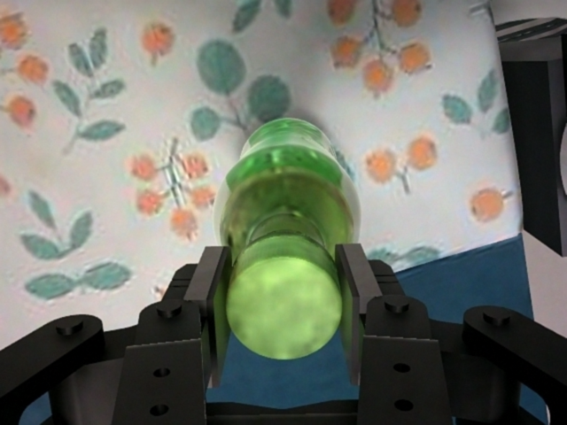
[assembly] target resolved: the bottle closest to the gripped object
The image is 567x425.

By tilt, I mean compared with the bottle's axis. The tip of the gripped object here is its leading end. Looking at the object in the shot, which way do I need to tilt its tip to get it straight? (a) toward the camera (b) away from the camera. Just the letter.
b

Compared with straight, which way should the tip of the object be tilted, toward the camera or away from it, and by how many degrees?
Away from the camera, 3°

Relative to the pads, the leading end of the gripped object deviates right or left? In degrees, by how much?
0°

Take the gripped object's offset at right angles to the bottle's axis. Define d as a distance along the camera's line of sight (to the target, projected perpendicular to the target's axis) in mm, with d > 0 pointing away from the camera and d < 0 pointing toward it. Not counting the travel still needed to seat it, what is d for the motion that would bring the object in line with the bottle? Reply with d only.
4

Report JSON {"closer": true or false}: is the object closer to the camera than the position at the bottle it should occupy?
{"closer": true}
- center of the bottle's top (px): (285, 266)
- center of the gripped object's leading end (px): (284, 281)
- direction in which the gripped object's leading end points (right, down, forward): [0.01, -0.31, 0.95]
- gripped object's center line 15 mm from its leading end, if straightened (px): (283, 304)
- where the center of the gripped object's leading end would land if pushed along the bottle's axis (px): (285, 255)
